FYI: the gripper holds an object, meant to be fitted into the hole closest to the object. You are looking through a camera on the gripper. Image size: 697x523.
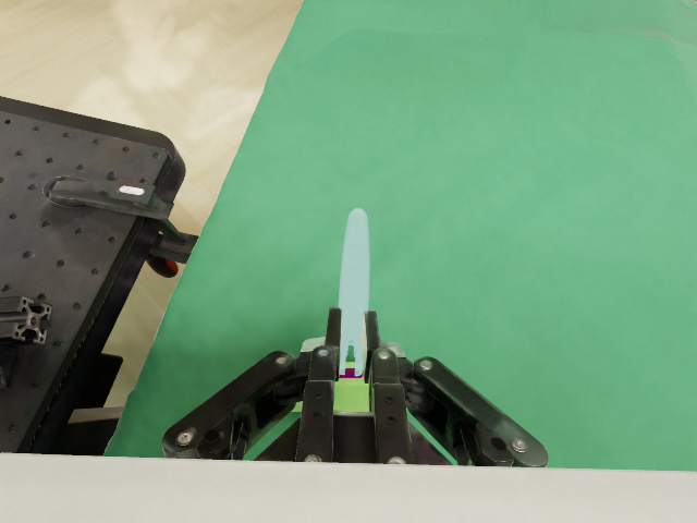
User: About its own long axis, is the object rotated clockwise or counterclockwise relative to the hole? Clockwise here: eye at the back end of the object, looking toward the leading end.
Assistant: clockwise
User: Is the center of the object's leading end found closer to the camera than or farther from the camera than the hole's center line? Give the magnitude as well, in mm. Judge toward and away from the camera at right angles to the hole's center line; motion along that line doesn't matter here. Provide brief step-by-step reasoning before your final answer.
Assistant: Leading end at (349, 372), hole at (349, 373)
Gap along the axis ≈ 11.1 mm
Pushed straight in, it lands at (349, 381)
Its miss has a component of 8.2 px closer to the camera
Scale that way ≈ 1.33 px/mm
Offset = 8.2 / 1.33 = 6.2 mm
Final answer: 6.2 mm closer
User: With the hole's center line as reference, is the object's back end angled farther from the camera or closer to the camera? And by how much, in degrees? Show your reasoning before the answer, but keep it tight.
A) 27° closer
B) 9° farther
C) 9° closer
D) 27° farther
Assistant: Leading end at (349, 372)
50 mm back along its center line: (353, 311)
If it were straight, that would be at (353, 321)
The difference has a component of 10.5 px farther from the camera
At about 1.36 px/mm, that's 10.5 / 1.36 = 7.7 mm
Its back end leans asin(7.7 / 50) = 9° that way, so its leading end points closer to the camera
Final answer: B
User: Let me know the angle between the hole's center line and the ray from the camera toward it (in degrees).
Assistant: 32
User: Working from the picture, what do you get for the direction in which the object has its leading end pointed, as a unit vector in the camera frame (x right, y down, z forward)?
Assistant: [-0.03, 0.85, 0.52]
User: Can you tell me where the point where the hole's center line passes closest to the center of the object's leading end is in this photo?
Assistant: (349, 363)
